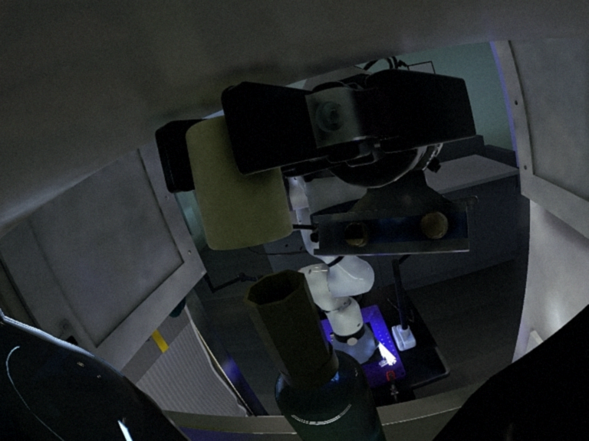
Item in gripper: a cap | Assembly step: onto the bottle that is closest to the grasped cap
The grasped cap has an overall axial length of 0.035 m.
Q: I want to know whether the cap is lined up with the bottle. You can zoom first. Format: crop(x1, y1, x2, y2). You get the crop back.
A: crop(90, 150, 330, 390)
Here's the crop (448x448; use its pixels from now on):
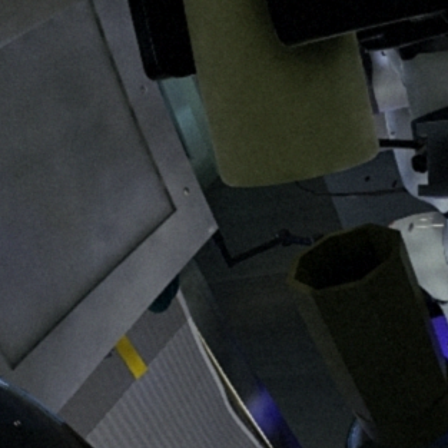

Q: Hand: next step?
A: Tilt the cap's rear end 10 deg left and 10 deg closer to the camera, pivoting on its leading end. Shift the cap 1 mm right and 2 mm closer to the camera. Then guide it straight on.
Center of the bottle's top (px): (343, 256)
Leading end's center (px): (301, 169)
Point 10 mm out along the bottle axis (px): (322, 203)
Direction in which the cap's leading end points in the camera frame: [0.17, 0.98, 0.10]
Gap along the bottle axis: 16 mm
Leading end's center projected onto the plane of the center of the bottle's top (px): (335, 254)
